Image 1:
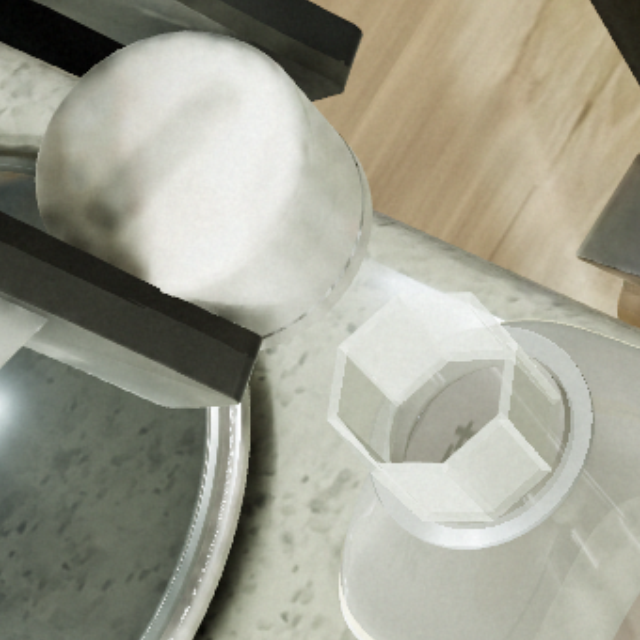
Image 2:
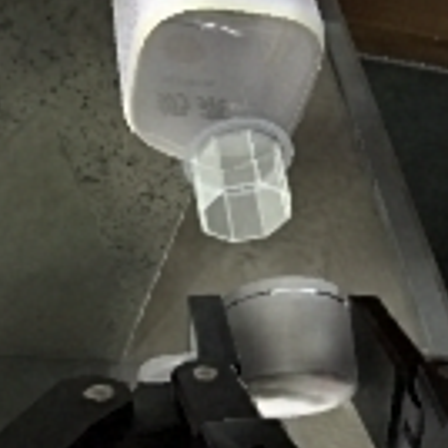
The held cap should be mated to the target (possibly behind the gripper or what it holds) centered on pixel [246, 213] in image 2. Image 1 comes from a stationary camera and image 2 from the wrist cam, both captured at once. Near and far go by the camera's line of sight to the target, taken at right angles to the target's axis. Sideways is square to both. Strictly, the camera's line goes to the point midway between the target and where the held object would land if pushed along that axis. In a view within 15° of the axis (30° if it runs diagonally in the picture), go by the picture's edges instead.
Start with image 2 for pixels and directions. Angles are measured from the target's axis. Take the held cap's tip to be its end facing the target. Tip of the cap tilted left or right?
Right
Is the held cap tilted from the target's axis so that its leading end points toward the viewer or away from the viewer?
toward
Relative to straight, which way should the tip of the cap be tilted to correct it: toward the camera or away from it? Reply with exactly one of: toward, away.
away
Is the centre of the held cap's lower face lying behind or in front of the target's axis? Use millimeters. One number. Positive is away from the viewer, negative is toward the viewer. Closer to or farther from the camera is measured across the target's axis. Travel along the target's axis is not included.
-8.8
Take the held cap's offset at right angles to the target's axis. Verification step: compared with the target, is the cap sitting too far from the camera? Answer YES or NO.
NO
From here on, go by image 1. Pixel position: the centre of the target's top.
(421, 380)
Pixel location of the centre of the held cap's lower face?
(241, 229)
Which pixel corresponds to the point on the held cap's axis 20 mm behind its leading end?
(180, 165)
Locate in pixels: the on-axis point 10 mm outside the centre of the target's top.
(392, 349)
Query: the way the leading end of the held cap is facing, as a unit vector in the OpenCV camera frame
[0.23, 0.28, 0.93]
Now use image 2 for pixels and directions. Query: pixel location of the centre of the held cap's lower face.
(281, 306)
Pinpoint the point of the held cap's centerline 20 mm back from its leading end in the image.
(287, 387)
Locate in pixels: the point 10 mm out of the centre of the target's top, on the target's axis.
(251, 242)
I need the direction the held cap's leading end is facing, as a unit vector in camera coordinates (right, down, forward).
[-0.01, -0.90, 0.44]
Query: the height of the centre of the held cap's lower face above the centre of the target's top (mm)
36.4 mm
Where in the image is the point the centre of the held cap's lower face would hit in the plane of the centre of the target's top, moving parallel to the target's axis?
(256, 189)
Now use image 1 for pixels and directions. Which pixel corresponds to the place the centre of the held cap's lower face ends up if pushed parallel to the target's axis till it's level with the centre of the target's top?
(360, 354)
